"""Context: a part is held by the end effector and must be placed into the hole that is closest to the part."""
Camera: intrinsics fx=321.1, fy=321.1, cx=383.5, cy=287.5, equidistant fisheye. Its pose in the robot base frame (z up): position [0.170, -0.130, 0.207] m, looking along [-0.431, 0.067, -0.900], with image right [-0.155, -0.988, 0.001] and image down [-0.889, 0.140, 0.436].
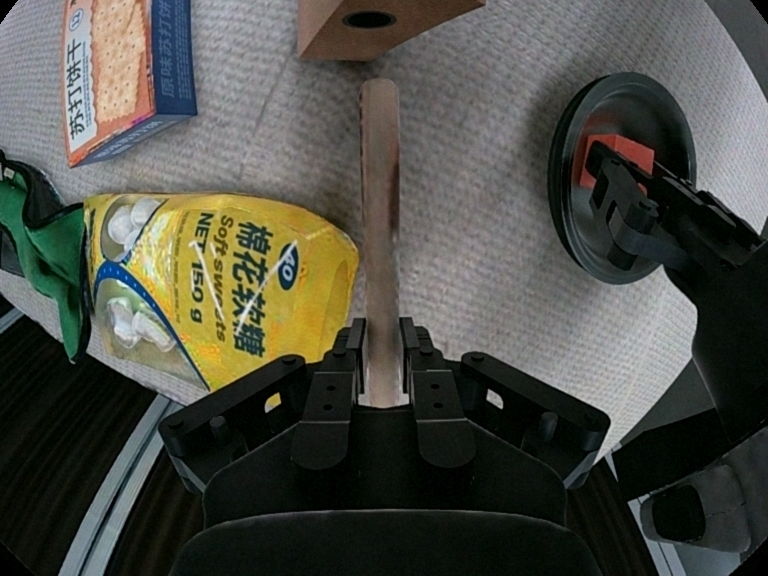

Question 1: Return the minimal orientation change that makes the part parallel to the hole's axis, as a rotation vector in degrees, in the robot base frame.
[-1, -5, 0]
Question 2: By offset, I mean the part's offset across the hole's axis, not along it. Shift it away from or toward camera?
Toward
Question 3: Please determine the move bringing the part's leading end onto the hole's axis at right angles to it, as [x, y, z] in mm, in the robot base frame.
[0.5, 3.3, 8.3]
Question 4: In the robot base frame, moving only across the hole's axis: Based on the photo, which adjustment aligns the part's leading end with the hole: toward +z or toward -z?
+z
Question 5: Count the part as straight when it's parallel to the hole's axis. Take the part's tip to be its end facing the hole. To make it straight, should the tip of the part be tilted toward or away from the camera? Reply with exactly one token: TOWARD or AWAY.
TOWARD
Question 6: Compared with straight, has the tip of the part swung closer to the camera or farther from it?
farther
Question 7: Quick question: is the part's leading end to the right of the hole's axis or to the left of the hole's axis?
right
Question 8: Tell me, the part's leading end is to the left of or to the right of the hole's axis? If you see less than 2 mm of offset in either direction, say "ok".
right
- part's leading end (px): (378, 82)
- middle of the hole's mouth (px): (369, 20)
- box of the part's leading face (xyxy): [362, 77, 395, 85]
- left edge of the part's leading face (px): (362, 82)
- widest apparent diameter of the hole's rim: 44 px
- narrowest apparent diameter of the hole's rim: 15 px
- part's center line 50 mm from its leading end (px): (380, 195)
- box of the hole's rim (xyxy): [347, 12, 391, 27]
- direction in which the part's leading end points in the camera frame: [-0.01, -0.93, -0.36]
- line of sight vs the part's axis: 74°
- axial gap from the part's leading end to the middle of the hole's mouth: 26.4 mm
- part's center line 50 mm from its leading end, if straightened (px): (379, 194)
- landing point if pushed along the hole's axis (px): (378, 26)
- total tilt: 5°
